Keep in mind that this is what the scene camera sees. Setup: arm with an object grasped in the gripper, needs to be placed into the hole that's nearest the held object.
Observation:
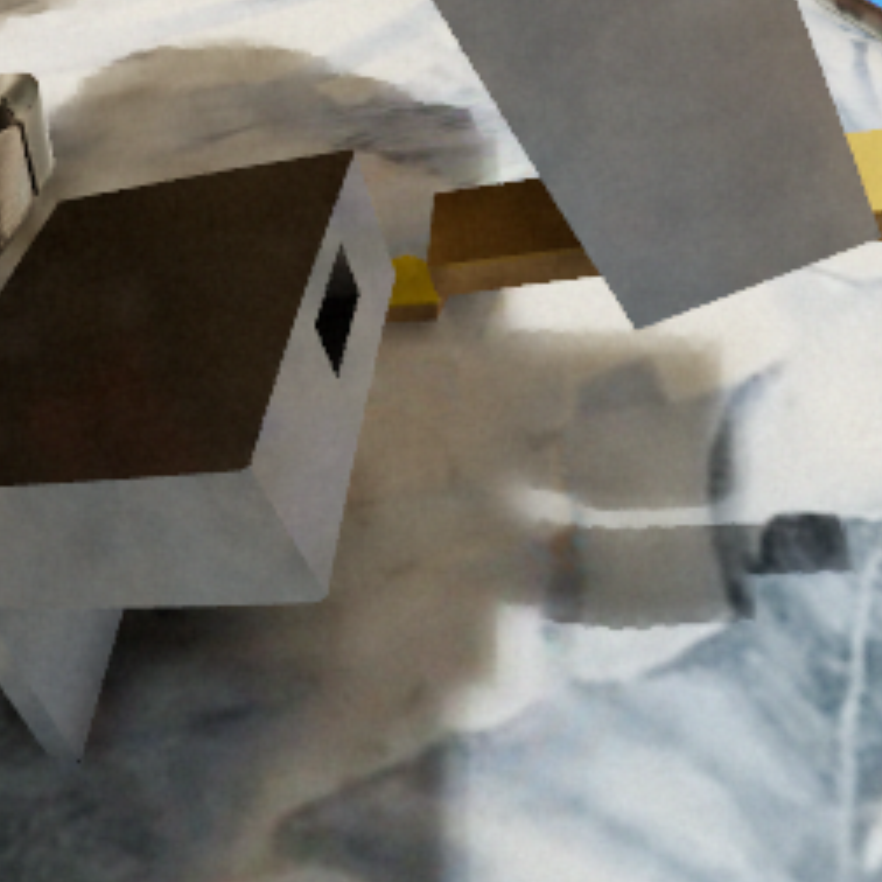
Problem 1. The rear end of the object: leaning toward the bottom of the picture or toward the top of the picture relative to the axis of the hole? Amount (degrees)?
Up, 1 deg

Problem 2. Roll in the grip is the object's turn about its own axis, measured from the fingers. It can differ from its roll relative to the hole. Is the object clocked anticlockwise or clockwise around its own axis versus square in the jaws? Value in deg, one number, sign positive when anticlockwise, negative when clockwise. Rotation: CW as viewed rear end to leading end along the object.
+11

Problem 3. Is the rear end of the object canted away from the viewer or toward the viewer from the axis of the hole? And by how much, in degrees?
Away, 4 deg

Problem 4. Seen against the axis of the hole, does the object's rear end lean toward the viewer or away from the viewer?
Away

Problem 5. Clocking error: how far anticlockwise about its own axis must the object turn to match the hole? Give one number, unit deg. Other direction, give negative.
-12

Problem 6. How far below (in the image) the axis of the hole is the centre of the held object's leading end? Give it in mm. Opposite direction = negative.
-4

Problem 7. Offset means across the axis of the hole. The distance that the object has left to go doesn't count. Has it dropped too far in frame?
No

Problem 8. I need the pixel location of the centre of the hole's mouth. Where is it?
(338, 308)

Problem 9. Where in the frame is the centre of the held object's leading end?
(433, 244)

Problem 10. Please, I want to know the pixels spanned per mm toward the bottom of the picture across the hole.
12.5

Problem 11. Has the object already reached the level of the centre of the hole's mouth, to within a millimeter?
No

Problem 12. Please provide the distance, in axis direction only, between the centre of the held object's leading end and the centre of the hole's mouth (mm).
9 mm

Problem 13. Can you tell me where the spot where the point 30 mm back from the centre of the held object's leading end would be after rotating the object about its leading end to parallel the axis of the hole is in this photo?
(813, 197)

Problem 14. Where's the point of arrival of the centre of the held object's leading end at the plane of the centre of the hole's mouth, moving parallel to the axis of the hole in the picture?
(332, 258)
